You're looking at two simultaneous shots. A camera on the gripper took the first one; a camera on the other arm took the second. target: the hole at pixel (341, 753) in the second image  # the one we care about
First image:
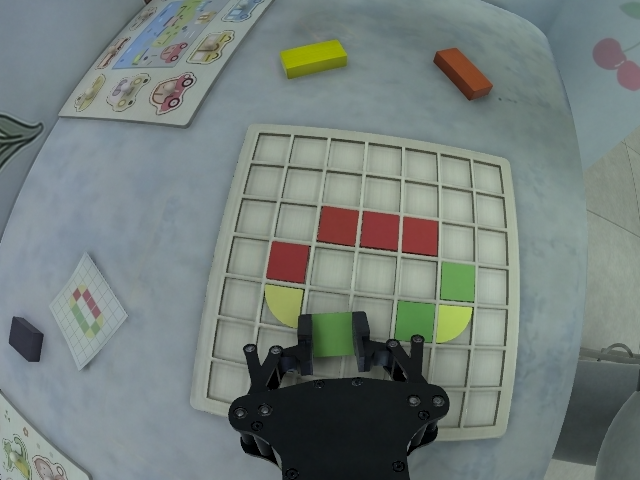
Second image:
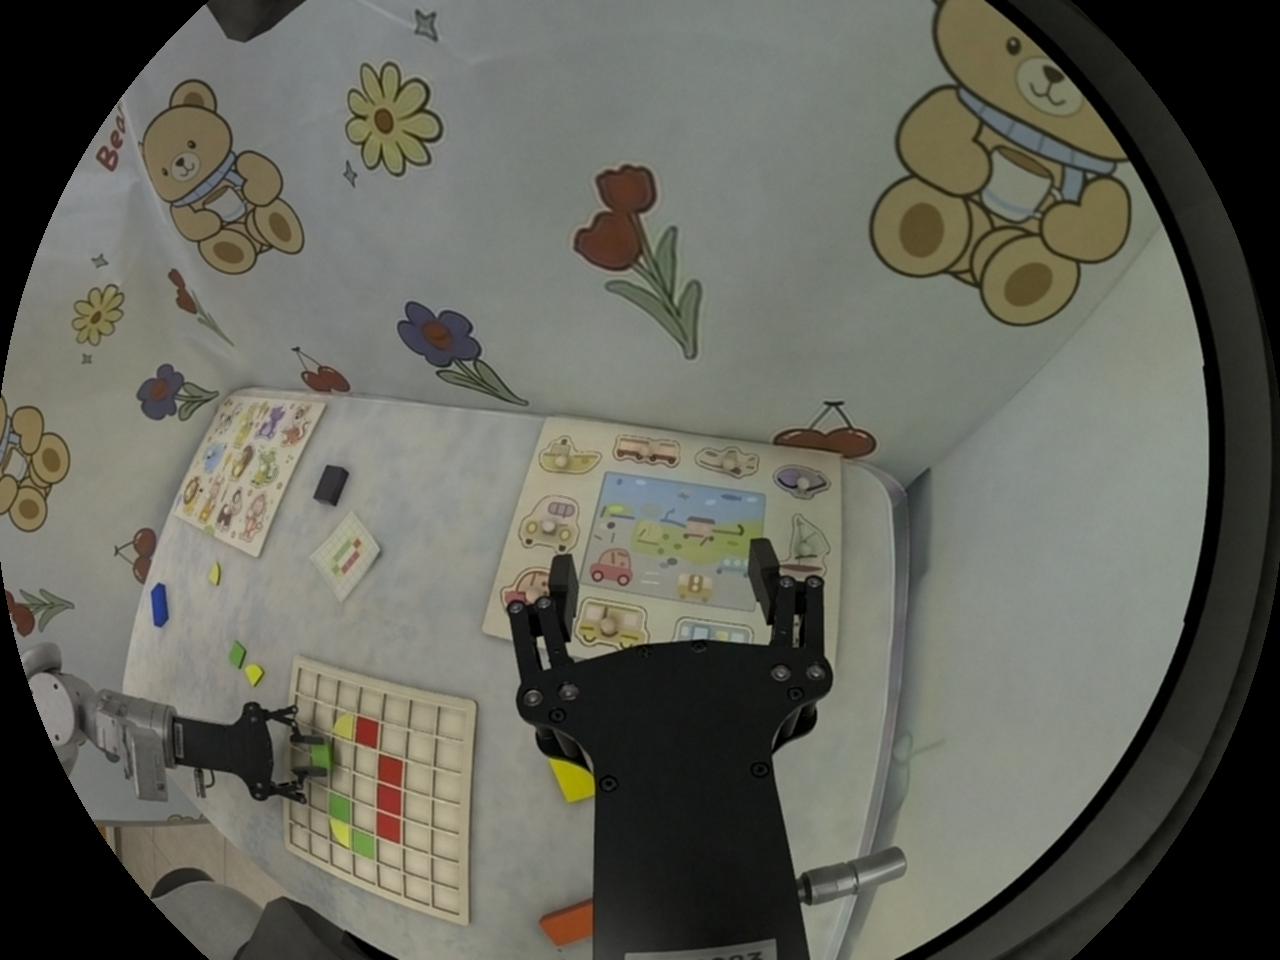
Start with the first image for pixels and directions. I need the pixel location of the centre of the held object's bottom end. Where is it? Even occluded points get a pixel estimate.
(332, 334)
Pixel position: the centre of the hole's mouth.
(326, 312)
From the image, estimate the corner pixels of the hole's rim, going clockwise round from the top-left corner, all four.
(309, 289), (349, 294), (344, 335), (303, 329)
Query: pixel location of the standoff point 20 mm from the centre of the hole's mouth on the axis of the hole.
(326, 310)
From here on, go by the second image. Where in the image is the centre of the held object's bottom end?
(322, 754)
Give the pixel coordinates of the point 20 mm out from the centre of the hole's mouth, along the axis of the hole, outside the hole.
(328, 754)
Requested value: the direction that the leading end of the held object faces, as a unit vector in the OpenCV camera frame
[0.15, 0.42, 0.90]
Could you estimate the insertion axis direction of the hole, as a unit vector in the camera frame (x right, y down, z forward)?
[0.06, 0.45, 0.89]
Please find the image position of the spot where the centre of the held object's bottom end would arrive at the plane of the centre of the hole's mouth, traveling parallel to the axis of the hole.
(331, 754)
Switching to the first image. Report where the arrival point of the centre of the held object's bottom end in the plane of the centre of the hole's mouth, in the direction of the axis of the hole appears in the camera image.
(332, 333)
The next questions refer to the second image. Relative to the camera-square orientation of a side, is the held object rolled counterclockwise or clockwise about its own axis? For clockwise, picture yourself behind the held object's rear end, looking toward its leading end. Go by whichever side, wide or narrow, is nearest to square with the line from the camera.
Clockwise
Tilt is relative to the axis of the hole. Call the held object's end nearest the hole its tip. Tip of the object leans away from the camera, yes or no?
No
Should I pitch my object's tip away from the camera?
Yes.
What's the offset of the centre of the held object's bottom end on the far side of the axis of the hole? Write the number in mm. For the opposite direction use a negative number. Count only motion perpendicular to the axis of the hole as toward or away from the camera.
14
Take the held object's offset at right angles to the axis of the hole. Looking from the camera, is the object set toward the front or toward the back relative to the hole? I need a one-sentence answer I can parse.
It is set toward the back.
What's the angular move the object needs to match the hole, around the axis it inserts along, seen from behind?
11 degrees clockwise
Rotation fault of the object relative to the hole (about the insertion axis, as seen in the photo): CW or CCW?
CCW
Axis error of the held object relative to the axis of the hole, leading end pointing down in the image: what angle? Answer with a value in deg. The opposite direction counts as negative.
0
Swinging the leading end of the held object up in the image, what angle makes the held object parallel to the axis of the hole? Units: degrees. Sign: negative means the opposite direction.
0
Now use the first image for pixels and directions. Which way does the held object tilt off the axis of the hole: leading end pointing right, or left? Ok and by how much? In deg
1 degree left
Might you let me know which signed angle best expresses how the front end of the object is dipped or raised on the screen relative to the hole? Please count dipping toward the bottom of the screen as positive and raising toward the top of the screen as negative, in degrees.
-5°
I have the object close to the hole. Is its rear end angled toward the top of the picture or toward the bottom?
Bottom
